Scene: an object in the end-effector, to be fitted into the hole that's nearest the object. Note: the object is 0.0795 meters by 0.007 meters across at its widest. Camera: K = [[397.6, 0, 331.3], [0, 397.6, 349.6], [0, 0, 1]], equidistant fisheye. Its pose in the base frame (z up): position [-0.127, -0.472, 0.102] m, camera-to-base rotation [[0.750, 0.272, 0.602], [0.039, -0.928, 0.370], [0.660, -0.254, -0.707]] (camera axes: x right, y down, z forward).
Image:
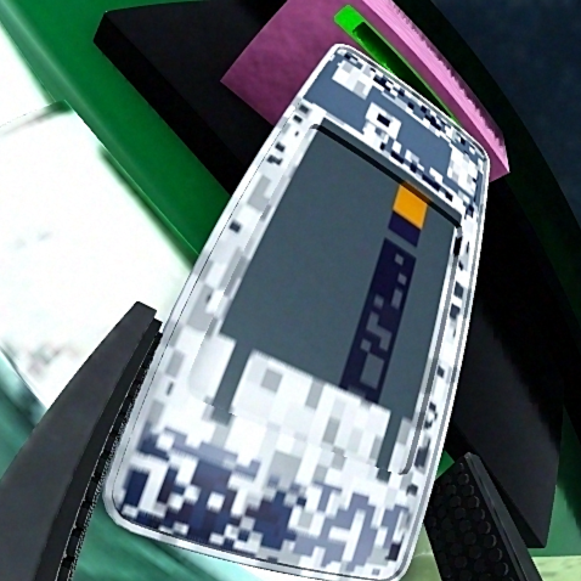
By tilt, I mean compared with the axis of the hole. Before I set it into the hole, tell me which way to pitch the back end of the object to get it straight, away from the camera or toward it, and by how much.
Toward the camera by 14°
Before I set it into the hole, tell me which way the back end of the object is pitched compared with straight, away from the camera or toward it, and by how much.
Away from the camera by 14°
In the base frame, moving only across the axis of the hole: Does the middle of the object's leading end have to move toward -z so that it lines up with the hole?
yes
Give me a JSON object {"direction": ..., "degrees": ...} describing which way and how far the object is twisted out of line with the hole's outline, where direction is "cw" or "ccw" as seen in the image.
{"direction": "ccw", "degrees": 10}
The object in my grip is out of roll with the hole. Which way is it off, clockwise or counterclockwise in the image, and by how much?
Counterclockwise, by 10°.
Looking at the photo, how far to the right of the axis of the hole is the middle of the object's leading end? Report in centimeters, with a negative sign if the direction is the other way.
0.02
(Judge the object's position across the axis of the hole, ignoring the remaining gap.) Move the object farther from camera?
Yes
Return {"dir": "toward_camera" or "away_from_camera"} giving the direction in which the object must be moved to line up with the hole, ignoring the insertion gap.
{"dir": "away_from_camera"}
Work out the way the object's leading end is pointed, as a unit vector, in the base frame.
[0.17, 0.97, 0.20]
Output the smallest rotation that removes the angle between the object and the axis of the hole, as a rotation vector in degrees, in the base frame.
[-11, 4, -8]
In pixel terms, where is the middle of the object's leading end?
(416, 100)
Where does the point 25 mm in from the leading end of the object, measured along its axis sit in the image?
(405, 134)
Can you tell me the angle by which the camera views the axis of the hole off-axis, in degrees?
18
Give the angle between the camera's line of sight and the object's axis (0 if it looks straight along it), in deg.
33
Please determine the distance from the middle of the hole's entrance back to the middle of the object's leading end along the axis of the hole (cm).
2.00
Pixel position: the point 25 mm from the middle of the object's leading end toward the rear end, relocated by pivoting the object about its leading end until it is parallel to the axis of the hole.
(409, 121)
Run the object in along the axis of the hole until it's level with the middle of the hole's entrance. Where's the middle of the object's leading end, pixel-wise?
(421, 86)
